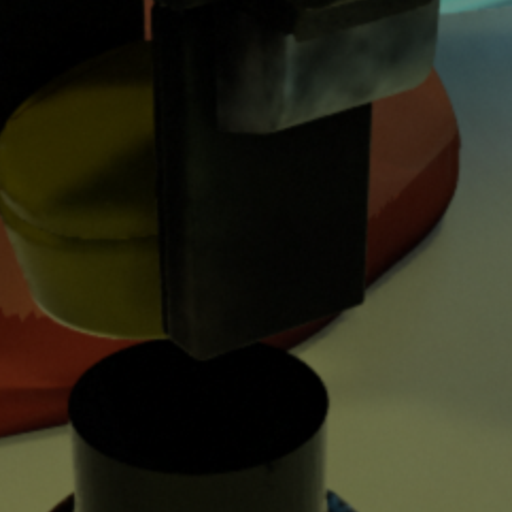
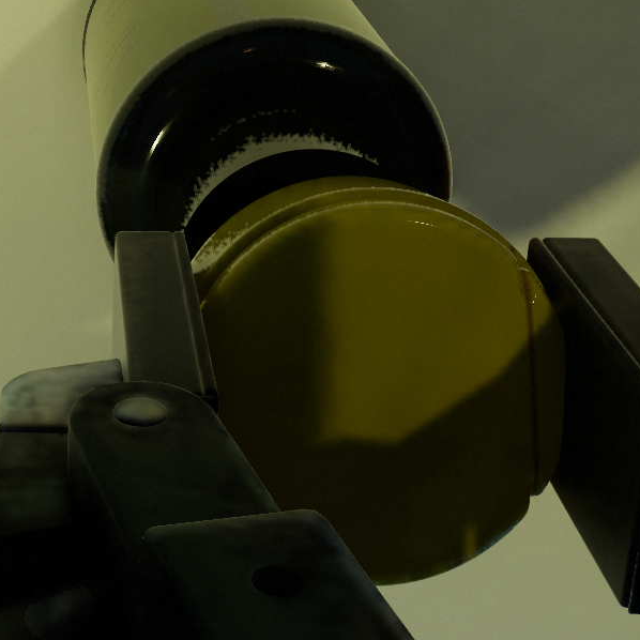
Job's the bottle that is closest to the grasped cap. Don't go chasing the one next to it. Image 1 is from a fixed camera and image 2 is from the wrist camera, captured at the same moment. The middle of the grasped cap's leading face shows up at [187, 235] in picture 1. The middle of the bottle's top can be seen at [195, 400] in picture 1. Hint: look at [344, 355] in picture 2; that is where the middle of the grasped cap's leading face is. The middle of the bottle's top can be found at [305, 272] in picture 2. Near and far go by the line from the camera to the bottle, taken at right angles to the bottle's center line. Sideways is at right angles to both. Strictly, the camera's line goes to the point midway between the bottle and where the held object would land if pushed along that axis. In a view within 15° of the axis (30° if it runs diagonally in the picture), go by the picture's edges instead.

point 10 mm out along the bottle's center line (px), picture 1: [194, 332]
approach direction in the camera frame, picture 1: [0.11, 0.84, 0.53]
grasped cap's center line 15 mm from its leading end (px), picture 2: [375, 395]
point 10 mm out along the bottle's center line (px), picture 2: [319, 307]
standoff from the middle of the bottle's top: 23.2 mm
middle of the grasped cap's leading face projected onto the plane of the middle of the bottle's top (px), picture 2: [309, 269]
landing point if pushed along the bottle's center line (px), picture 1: [191, 400]

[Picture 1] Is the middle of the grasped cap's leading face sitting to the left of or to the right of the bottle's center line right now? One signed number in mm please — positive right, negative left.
-0.6

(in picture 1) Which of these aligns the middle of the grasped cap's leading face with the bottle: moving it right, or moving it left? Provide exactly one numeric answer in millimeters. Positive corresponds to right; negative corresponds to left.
0.6

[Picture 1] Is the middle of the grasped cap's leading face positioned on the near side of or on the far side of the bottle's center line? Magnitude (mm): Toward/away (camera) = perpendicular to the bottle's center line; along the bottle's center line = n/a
far side, 0.1 mm

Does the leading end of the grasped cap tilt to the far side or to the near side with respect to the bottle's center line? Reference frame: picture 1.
far side

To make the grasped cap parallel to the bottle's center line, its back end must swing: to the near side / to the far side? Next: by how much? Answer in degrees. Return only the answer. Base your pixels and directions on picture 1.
far side, 6°

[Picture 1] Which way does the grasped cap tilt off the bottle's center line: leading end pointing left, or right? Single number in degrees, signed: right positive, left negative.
11

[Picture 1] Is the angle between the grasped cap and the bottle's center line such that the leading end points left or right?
right

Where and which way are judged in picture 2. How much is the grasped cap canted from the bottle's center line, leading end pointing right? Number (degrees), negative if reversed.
-5

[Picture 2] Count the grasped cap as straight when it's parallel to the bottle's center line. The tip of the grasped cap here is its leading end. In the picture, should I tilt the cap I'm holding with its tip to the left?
No
